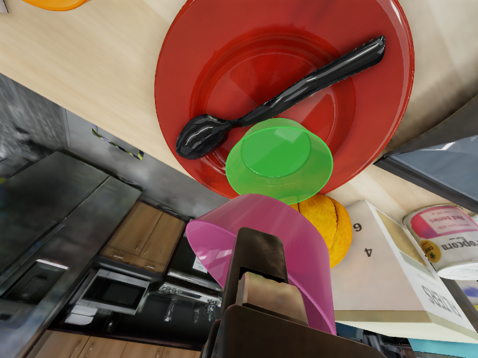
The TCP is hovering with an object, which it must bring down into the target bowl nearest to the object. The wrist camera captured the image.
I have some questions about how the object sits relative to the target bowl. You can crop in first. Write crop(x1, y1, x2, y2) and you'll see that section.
crop(180, 50, 450, 320)
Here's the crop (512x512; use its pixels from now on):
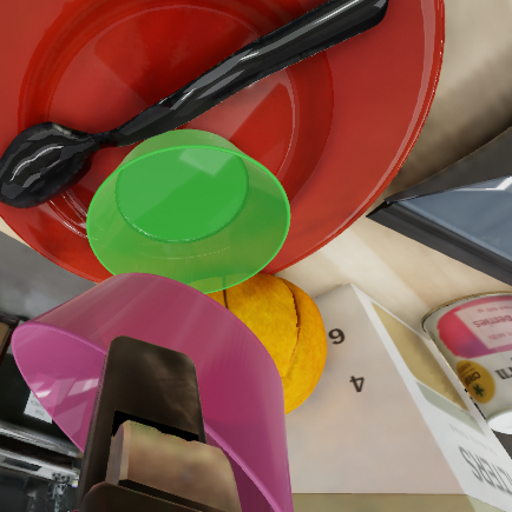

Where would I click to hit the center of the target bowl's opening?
[181, 237]

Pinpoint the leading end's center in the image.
[173, 349]

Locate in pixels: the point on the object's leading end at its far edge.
[169, 398]

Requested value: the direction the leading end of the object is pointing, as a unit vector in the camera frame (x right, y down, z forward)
[0.57, -0.51, 0.64]

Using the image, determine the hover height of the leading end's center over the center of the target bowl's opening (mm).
66.8 mm

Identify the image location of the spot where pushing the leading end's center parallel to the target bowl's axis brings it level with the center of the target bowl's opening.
[171, 252]

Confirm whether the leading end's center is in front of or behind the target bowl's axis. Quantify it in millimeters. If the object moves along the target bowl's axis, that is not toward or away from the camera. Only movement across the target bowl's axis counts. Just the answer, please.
Behind, 13.7 mm

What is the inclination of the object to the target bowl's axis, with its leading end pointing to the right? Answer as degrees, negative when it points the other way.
+26

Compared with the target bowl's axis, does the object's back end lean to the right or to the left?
Left

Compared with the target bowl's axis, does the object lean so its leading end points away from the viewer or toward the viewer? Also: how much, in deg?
Away, 11°

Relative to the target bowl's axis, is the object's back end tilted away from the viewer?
No

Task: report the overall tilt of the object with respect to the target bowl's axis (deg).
28°
